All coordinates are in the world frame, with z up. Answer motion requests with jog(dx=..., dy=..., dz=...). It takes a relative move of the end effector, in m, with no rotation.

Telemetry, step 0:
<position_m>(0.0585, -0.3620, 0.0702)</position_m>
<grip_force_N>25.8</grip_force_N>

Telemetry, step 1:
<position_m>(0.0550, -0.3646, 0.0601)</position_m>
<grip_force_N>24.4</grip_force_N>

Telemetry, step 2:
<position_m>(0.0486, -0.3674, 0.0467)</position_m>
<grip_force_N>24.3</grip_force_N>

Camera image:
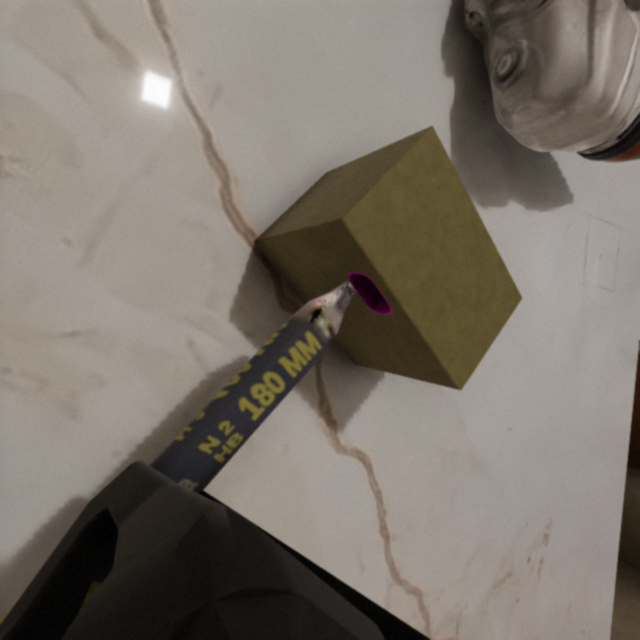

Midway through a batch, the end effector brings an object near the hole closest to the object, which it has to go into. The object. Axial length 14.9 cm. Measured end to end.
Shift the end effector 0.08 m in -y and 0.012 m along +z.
jog(dx=0.0000, dy=-0.0800, dz=0.0120)
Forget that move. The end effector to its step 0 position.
jog(dx=0.0099, dy=0.0054, dz=0.0235)
